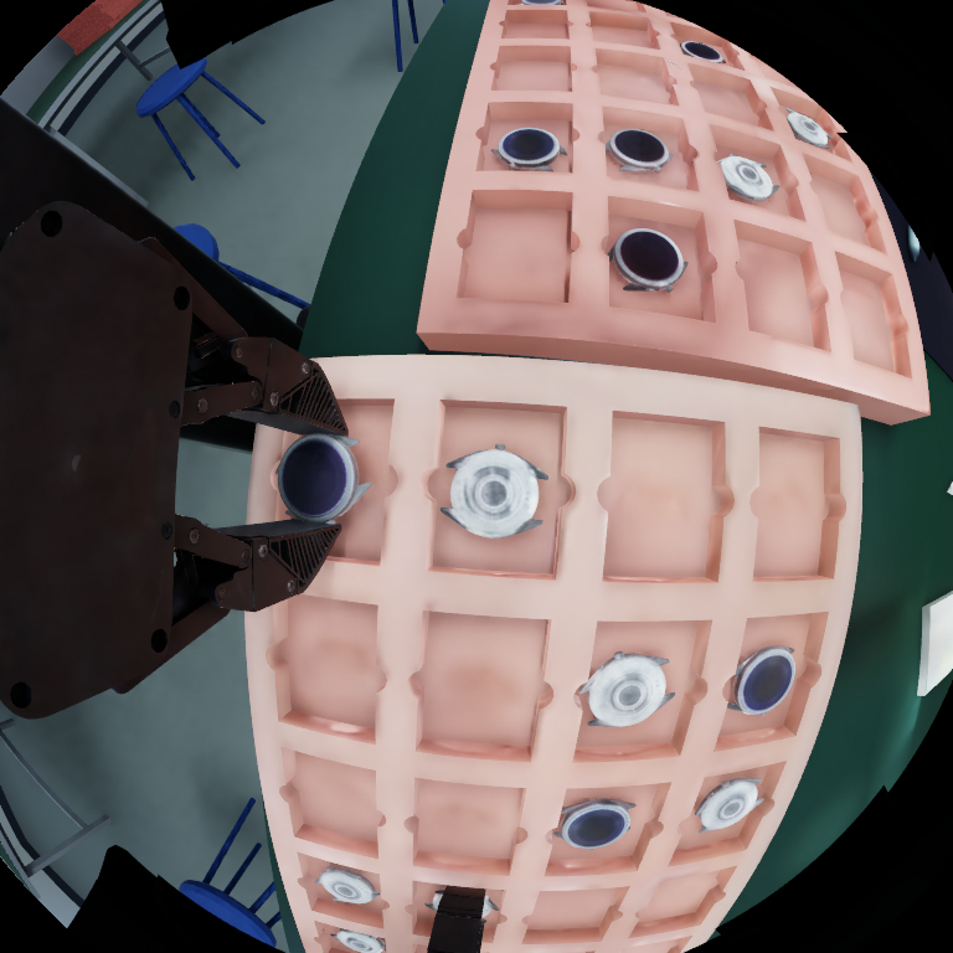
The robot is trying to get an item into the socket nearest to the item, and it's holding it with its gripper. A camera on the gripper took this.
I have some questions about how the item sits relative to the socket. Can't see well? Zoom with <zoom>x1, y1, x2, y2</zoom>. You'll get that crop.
<zoom>150, 300, 440, 590</zoom>
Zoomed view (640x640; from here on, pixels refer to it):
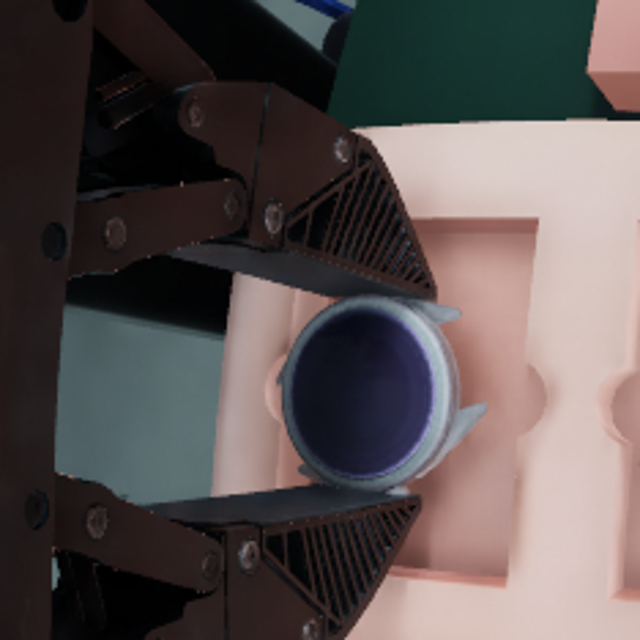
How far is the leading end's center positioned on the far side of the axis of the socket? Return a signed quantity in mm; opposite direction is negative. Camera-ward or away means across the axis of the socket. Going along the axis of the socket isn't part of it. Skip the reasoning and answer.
3
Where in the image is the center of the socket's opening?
[396, 396]
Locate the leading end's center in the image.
[380, 394]
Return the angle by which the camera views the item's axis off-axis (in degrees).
27°
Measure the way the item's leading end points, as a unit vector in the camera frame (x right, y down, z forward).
[0.10, 0.04, 0.99]
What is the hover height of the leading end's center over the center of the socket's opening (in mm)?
2 mm
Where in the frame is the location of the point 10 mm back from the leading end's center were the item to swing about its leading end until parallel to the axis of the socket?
[359, 392]
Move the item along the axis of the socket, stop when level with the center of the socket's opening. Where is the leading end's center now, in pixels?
[383, 394]
